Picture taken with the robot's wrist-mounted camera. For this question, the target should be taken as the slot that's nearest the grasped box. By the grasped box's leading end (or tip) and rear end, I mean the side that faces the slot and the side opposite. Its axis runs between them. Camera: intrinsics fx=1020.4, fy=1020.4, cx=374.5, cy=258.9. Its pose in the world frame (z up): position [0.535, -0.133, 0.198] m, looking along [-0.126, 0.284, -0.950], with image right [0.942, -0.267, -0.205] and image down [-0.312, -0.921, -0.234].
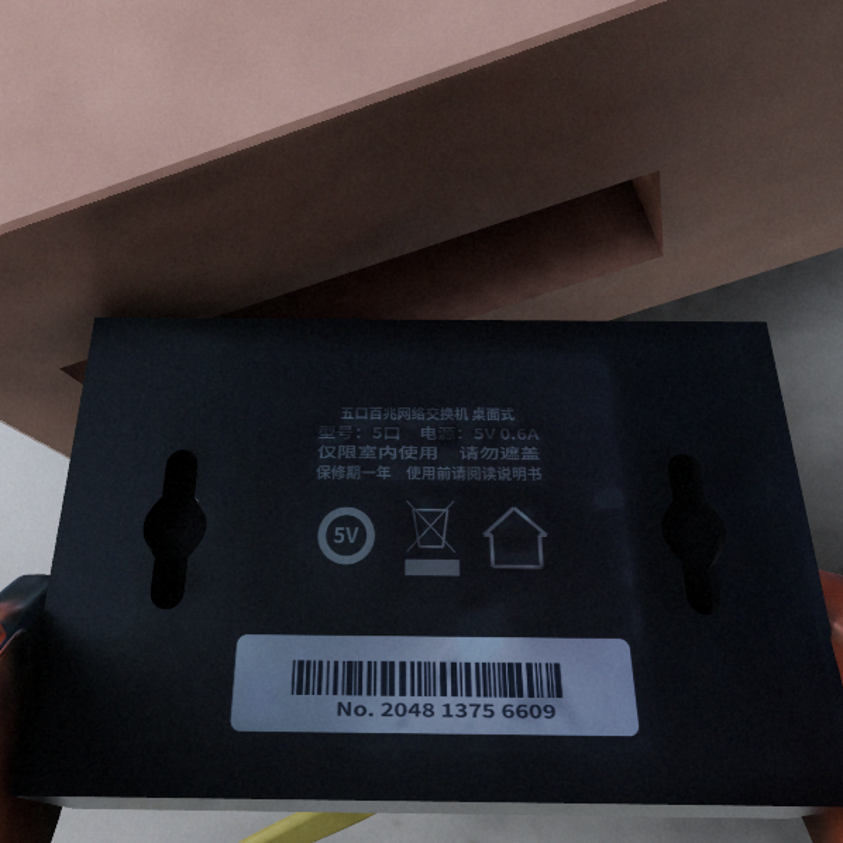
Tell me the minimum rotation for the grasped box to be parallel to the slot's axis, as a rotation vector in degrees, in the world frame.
[3, 3, 12]
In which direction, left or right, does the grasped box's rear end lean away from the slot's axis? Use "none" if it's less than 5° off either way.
Left
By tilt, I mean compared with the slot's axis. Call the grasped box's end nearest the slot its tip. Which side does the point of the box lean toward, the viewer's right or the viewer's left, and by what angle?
The viewer's right, 13°
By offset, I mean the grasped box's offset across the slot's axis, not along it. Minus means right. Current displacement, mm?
-5.5 mm
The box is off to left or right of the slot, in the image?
Right
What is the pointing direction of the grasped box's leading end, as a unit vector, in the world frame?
[0.21, 0.93, -0.29]
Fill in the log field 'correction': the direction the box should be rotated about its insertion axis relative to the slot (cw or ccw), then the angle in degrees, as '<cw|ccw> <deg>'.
ccw 15
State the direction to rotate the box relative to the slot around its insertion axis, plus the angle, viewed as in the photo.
counterclockwise, 15°
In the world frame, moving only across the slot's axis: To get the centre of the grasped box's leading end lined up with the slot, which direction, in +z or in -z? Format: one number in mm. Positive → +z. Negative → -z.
-2.2
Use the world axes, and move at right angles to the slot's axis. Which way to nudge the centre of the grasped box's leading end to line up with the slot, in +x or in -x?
-x
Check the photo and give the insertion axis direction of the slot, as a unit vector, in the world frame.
[0.00, 0.97, -0.24]
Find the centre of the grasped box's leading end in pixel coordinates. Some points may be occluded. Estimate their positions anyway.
[425, 359]
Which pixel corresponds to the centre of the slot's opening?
[371, 310]
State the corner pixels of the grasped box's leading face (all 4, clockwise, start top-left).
[94, 317], [766, 321], [715, 396], [134, 392]
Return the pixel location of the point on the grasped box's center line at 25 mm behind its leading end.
[428, 550]
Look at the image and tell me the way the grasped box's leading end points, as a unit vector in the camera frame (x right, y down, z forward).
[0.01, -0.86, 0.52]
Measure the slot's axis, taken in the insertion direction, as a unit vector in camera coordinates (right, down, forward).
[-0.21, -0.84, 0.51]
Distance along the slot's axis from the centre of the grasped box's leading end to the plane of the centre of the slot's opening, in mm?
10.7 mm
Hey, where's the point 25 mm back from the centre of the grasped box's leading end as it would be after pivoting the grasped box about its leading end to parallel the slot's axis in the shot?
[475, 545]
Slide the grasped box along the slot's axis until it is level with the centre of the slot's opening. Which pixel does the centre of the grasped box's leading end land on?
[407, 290]
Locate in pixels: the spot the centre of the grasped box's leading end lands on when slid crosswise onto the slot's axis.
[388, 379]
